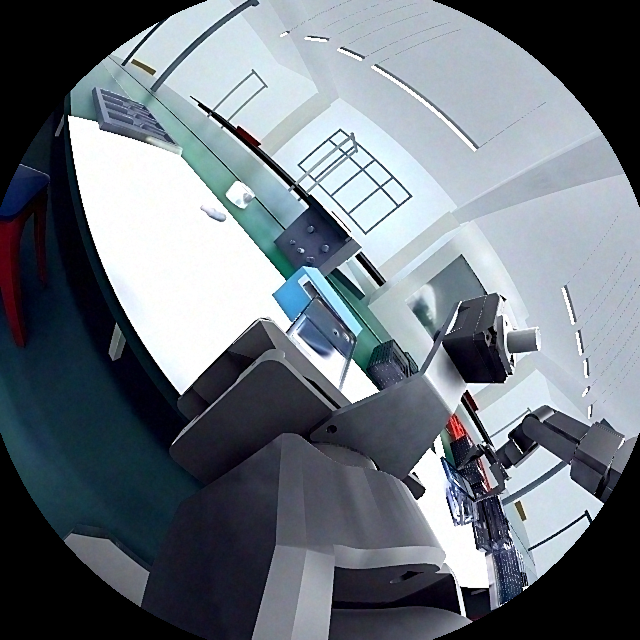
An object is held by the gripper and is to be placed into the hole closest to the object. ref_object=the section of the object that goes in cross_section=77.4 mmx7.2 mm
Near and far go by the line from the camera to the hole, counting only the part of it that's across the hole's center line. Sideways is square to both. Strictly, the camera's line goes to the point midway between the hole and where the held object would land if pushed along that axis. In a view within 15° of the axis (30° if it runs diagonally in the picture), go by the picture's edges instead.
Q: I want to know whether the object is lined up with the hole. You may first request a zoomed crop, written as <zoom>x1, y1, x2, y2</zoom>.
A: <zoom>280, 240, 420, 380</zoom>
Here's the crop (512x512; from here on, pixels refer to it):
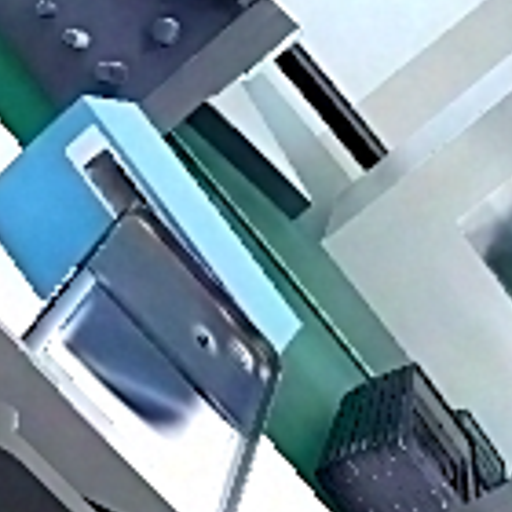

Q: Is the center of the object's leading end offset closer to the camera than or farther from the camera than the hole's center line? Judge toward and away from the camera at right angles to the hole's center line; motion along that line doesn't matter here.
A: closer

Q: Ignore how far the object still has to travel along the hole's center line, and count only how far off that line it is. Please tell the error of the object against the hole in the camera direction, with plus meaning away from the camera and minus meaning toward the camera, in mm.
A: -13.7 mm

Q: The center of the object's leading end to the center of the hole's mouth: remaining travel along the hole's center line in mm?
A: Unclear from this far: probably 0 to 16 mm. A closer look would help.

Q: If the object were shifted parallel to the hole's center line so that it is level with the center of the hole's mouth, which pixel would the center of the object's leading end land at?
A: (215, 279)

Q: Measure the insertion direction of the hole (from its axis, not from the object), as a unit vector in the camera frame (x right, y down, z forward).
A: [0.32, -0.16, 0.93]

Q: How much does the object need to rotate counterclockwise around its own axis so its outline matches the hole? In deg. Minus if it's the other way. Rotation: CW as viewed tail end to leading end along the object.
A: +0.3

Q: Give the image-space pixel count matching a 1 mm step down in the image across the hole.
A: 2.8

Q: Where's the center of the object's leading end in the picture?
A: (207, 284)

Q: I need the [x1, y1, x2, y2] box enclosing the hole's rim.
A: [81, 146, 243, 350]

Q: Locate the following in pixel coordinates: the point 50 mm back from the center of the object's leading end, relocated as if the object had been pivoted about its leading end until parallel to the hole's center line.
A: (163, 309)

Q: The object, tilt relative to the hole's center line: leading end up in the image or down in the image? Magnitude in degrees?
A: up, 16.5°

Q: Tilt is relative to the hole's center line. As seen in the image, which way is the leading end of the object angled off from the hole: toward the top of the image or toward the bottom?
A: top

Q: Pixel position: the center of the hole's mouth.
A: (161, 247)
